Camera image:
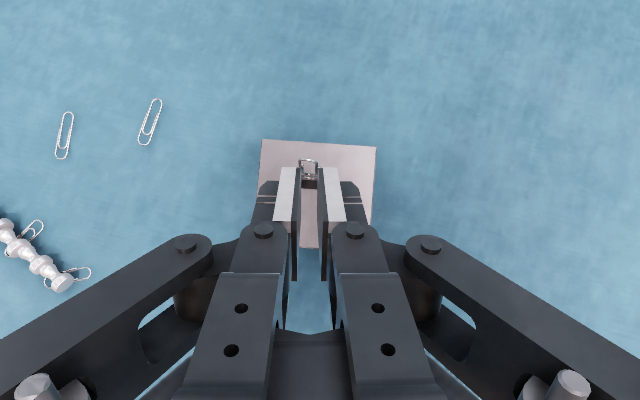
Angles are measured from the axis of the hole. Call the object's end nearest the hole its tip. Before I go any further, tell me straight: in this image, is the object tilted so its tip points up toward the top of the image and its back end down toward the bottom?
No
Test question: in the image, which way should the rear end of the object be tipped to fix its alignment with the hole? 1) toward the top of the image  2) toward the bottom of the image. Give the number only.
2
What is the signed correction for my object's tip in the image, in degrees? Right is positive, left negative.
5°
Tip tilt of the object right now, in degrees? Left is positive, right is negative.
+5°
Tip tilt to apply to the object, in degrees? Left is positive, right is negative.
-5°
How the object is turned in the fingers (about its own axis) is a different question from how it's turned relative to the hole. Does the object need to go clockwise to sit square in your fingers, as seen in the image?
No
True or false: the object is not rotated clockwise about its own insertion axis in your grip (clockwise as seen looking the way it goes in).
False
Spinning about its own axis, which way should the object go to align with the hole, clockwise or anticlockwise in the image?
It should go anticlockwise.
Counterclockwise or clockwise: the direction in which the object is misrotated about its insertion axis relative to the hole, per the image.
clockwise
